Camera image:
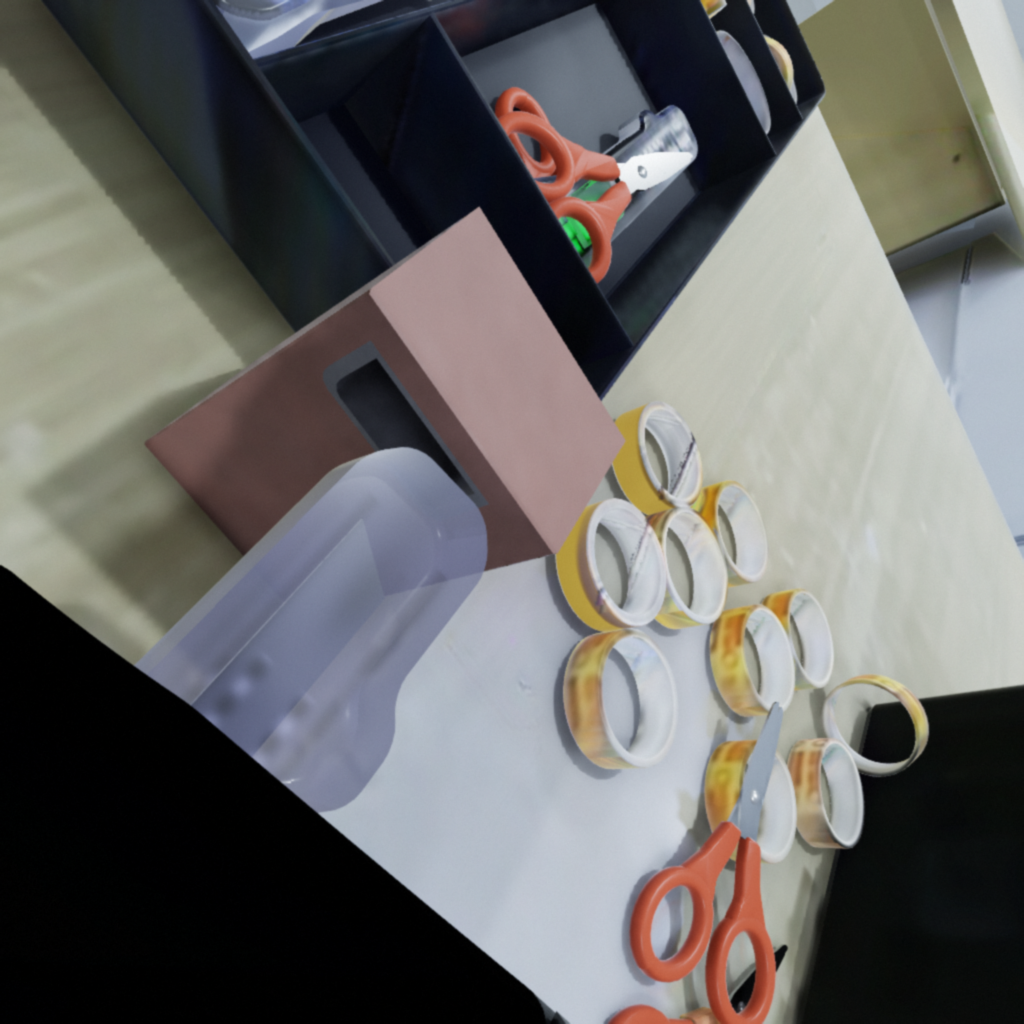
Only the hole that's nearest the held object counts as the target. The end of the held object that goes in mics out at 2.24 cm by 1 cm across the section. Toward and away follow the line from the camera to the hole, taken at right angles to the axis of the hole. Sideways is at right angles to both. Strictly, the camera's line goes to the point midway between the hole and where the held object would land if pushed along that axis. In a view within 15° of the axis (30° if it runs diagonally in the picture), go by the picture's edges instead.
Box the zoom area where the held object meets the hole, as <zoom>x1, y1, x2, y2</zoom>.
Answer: <zoom>90, 220, 710, 840</zoom>
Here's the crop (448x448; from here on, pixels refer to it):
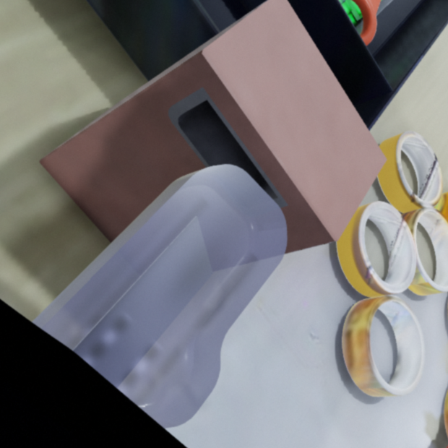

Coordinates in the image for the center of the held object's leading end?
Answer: (251, 194)

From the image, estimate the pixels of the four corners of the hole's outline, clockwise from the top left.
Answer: (173, 119), (206, 99), (278, 197), (242, 209)

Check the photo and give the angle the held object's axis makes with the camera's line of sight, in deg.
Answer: 62°

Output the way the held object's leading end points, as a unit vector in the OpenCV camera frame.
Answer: [0.53, -0.68, 0.50]

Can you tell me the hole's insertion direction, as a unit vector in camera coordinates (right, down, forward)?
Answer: [0.42, -0.60, 0.67]

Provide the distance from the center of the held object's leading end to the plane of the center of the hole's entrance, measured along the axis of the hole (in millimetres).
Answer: 6.6 mm

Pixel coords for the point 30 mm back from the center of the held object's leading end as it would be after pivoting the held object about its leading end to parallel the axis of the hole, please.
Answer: (153, 313)

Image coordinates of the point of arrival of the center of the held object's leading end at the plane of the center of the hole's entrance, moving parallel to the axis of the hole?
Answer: (268, 174)

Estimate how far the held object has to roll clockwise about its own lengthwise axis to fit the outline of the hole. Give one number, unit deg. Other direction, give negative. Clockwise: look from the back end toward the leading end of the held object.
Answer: +1

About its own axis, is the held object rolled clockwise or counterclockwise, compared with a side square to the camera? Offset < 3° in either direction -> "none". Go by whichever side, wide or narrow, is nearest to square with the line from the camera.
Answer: clockwise

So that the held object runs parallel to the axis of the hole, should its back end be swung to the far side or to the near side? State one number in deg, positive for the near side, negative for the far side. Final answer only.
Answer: +13

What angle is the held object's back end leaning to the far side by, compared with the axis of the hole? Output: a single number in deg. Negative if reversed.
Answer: +13
